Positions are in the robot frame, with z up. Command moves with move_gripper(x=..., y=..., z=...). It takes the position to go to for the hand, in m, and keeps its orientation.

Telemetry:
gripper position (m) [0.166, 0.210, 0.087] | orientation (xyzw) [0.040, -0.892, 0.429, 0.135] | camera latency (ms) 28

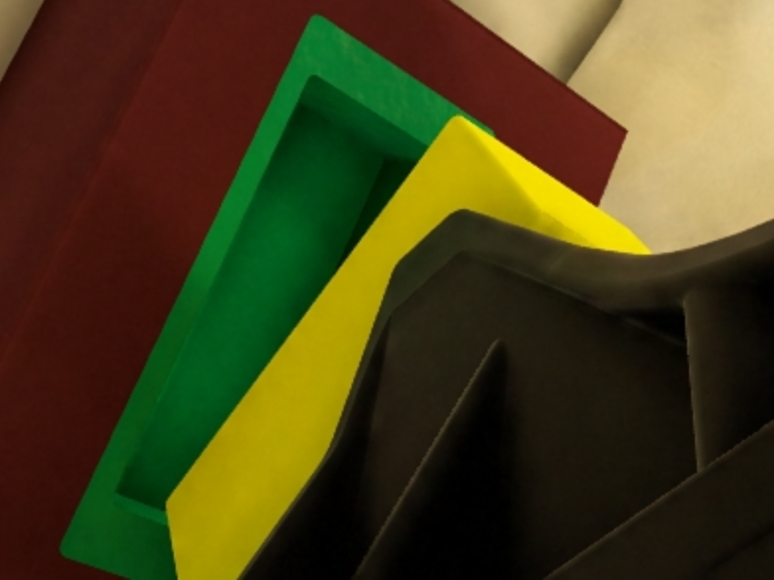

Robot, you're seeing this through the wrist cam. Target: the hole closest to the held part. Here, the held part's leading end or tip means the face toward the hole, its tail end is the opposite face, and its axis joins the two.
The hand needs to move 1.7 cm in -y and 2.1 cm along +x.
move_gripper(x=0.187, y=0.193, z=0.087)
